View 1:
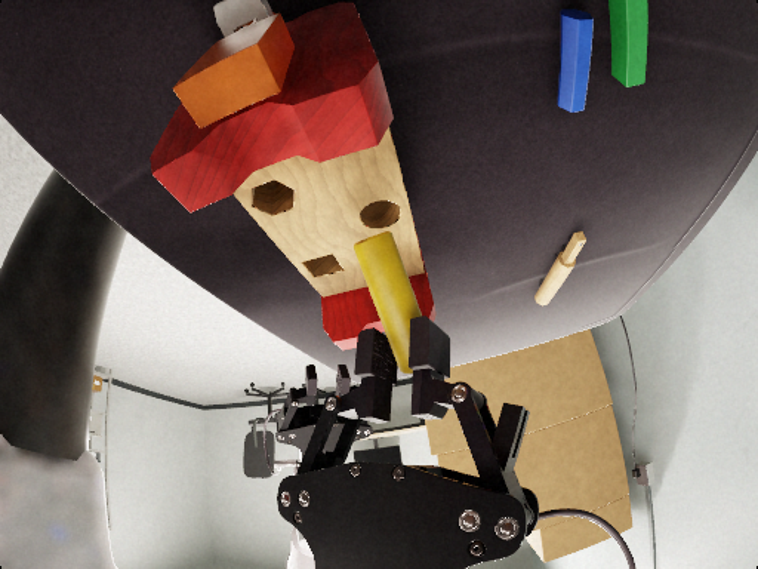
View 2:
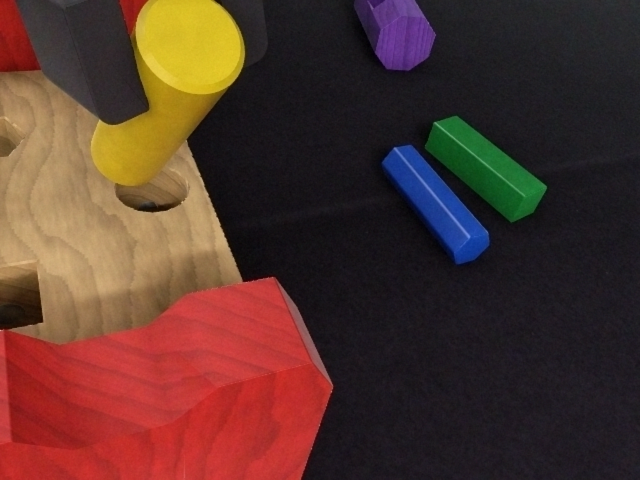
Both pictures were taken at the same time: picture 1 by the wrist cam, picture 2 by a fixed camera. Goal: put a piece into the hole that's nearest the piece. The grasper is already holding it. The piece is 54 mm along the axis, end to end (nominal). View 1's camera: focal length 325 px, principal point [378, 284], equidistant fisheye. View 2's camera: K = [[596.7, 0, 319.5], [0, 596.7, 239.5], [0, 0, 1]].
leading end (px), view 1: [371, 237]
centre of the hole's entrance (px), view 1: [380, 215]
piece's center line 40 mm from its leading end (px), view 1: [407, 334]
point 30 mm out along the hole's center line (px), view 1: [392, 280]
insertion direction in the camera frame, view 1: [-0.14, -0.87, 0.48]
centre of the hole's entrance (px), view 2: [152, 187]
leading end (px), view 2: [128, 152]
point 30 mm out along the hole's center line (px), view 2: [148, 72]
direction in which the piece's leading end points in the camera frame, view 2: [-0.45, 0.17, 0.88]
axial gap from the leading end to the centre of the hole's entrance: 10 mm
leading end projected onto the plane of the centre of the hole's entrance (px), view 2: [130, 187]
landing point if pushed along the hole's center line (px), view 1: [368, 216]
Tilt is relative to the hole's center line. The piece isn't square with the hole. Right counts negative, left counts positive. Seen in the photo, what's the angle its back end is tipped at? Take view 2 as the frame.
-11°
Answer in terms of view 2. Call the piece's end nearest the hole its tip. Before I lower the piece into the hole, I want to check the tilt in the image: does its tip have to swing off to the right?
Yes
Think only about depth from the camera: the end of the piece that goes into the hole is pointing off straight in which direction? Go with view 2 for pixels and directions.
Away from the camera
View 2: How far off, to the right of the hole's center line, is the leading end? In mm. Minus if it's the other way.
-5
